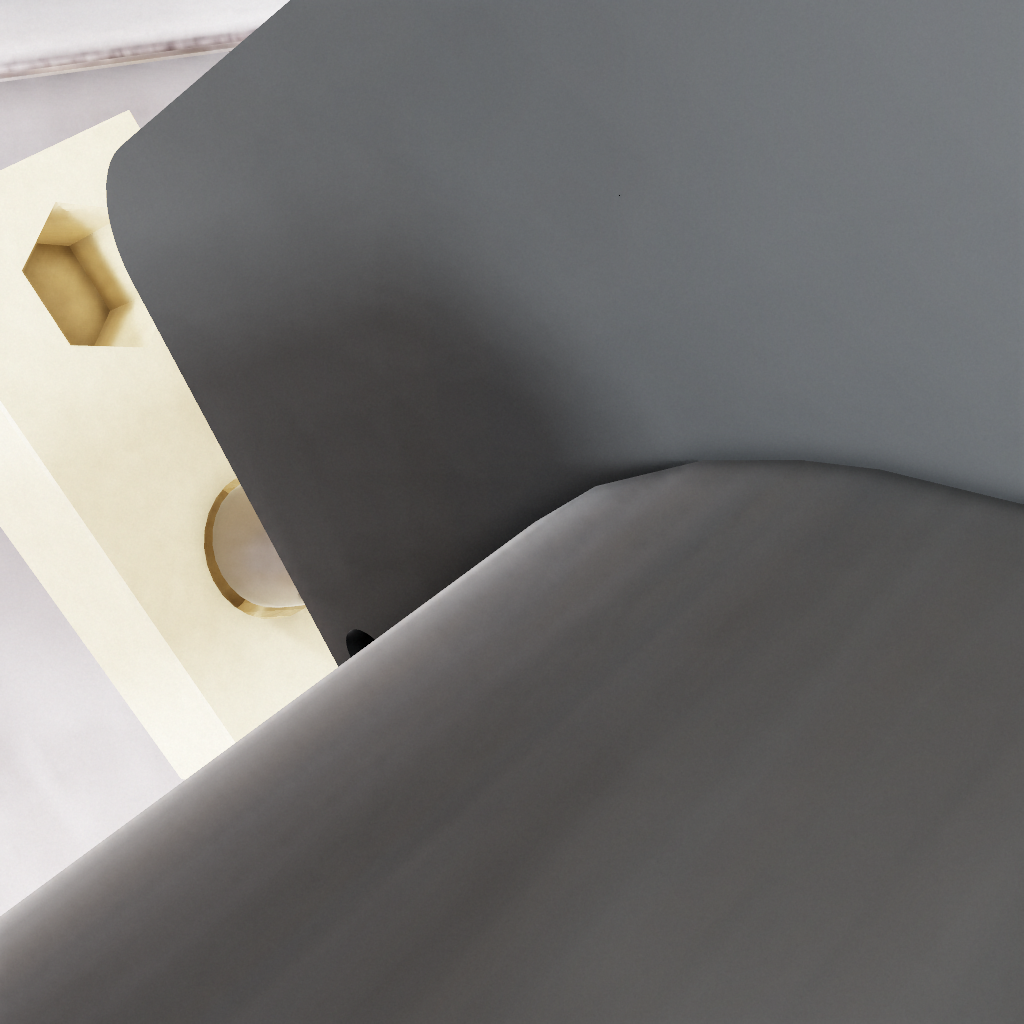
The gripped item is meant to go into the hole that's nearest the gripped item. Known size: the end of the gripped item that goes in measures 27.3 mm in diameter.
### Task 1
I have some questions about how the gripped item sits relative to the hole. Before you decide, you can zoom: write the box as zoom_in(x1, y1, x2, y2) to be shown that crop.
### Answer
zoom_in(90, 410, 380, 700)
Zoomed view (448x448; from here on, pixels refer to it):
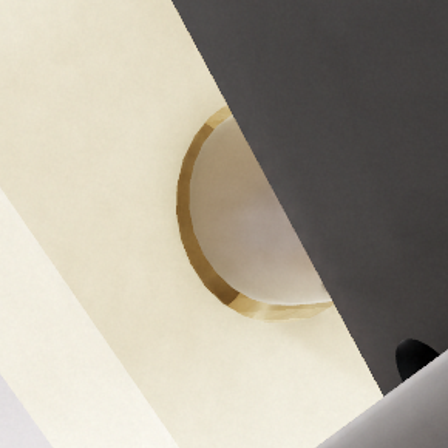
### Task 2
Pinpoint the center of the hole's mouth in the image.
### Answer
(279, 206)
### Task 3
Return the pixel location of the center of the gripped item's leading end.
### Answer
(274, 205)
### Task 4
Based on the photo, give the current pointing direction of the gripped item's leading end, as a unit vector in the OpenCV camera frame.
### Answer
[-0.67, 0.14, 0.73]
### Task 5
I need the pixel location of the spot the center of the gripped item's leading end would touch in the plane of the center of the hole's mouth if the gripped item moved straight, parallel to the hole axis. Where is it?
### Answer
(268, 206)
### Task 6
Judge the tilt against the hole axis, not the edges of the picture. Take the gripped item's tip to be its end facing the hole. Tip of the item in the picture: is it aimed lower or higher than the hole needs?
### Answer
lower
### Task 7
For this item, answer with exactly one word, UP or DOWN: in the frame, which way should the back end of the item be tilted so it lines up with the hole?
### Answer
DOWN
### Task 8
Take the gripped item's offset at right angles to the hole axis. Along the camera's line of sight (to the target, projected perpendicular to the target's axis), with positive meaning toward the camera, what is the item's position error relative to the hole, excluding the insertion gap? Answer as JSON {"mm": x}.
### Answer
{"mm": 1.8}
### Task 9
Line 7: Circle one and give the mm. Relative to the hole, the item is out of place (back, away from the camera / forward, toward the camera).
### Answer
Forward, toward the camera, 1.8 mm
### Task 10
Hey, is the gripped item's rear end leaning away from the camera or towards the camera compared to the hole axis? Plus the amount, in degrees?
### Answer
towards, 1°
